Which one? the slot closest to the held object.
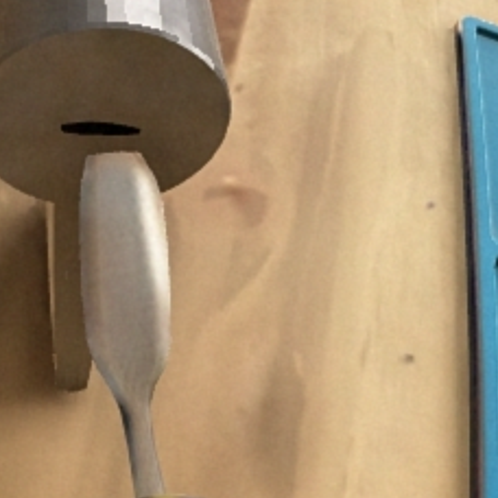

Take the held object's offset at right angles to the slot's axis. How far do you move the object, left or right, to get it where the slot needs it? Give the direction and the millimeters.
1 mm left

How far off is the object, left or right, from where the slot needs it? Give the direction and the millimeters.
1 mm right

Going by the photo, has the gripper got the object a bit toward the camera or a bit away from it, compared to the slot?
A bit toward the camera, 5 mm.

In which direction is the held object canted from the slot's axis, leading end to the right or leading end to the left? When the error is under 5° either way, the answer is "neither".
neither

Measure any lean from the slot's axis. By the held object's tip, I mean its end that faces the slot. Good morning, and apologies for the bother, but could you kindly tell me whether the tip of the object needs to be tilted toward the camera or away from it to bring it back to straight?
Toward

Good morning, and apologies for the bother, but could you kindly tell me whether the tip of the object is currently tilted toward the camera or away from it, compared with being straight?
Away
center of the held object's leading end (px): (115, 153)
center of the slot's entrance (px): (101, 128)
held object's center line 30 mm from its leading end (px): (153, 439)
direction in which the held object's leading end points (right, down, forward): [-0.25, -0.73, 0.64]
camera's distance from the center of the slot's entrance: 8.6 cm
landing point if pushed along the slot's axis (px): (110, 96)
